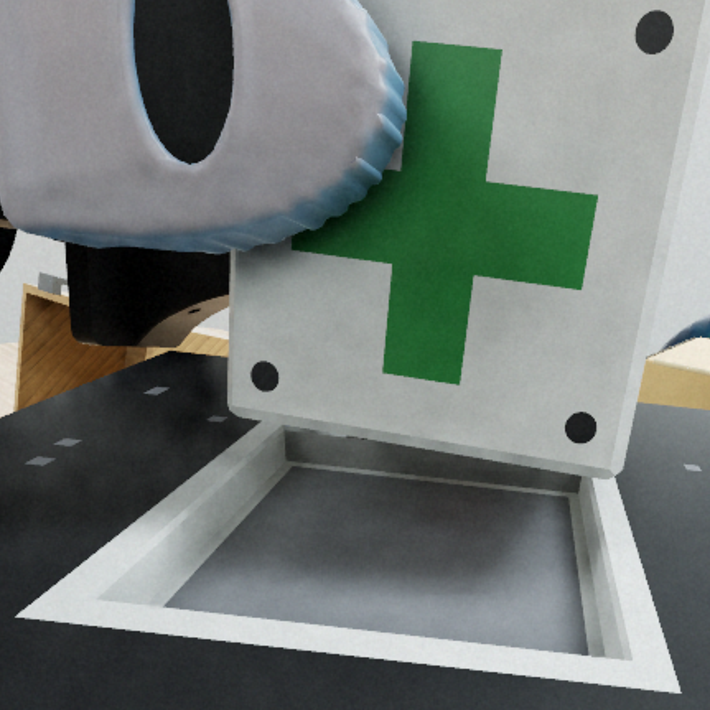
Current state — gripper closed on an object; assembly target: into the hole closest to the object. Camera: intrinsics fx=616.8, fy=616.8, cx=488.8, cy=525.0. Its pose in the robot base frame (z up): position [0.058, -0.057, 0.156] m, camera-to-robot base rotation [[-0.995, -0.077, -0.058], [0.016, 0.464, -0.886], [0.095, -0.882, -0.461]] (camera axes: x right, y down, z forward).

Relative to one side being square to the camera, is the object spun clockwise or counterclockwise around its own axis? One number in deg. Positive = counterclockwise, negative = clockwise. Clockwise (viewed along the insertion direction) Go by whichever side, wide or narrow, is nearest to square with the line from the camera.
-11

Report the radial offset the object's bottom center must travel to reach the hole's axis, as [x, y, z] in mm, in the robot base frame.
[5.3, 19.5, 0.0]

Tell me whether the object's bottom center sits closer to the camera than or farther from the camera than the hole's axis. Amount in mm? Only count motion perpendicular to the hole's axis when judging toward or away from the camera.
farther, 19.3 mm

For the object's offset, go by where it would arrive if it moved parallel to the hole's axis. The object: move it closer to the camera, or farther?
Closer

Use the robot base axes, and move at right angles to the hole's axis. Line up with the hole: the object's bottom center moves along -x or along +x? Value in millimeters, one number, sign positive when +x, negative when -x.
+5.3

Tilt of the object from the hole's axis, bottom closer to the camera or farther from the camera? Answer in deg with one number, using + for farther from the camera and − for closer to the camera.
-11

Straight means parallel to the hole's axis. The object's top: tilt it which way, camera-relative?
Toward the camera.

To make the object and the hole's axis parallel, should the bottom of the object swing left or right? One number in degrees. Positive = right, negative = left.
+3

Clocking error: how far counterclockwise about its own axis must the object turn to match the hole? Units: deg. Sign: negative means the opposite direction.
+7

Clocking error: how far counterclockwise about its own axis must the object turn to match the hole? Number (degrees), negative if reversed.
+7

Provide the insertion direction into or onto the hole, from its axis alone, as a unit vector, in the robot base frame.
[0.00, 0.00, -1.00]

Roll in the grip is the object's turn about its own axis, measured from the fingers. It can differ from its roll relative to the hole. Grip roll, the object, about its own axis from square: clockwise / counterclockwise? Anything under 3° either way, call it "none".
none

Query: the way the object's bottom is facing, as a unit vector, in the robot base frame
[0.05, 0.18, -0.98]
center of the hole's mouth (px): (406,509)
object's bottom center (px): (455,426)
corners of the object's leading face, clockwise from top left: (220,416), (360,392), (607,432), (620,484)
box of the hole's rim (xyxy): [89, 426, 628, 657]
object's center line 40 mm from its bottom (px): (493,130)
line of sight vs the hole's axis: 64°
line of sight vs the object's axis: 82°
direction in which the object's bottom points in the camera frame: [-0.14, 0.95, 0.29]
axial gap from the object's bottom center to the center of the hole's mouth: 5.0 mm
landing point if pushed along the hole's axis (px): (453,456)
